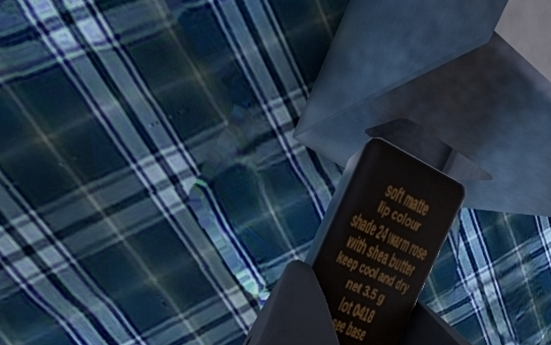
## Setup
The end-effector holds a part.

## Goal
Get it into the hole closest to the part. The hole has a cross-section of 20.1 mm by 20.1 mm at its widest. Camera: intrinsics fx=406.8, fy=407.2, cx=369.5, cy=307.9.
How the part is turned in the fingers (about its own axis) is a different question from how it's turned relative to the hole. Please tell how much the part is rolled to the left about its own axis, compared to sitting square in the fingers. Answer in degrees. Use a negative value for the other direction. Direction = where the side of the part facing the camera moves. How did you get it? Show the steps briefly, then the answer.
Across its leading end, its midline runs from (361, 142) to (450, 191)
Square in the fingers, that would run from (363, 140) to (447, 191)
So it's rolled about 7° to the left
Answer: 7

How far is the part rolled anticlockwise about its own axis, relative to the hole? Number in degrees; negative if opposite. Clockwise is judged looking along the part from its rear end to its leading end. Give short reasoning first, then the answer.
Across its leading end, its midline runs from (361, 142) to (450, 191)
Matched to the hole, that would run from (364, 140) to (446, 191)
So it's rolled about 10° anticlockwise
Answer: 10

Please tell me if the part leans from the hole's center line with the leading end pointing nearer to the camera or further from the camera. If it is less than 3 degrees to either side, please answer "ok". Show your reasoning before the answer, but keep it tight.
If it were straight, the part would be seen about 77° from end-on
It's seen about 76° from end-on
Its rear end leans 77 - 76 = 1° nearer to the camera, so its leading end points further from the camera
Answer: ok

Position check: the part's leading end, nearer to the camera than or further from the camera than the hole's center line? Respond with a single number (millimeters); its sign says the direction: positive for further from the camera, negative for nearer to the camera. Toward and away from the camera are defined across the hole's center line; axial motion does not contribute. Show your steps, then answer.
Leading end at (407, 167), hole at (425, 154)
Gap along the axis ≈ 3.6 mm
Pushed straight in, it lands at (416, 148)
Its miss has a component of 0.7 px nearer to the camera
Scale that way ≈ 1.58 px/mm
Offset = 0.7 / 1.58 = 0.4 mm
Answer: -0.4

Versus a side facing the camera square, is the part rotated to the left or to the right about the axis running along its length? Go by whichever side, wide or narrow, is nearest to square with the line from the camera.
right
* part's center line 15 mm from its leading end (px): (373, 243)
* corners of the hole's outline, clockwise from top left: (360, 130), (406, 116), (499, 180), (439, 180)
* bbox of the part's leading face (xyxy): [352, 129, 473, 194]
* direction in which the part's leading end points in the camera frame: [0.42, -0.91, -0.09]
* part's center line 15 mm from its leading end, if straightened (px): (372, 242)
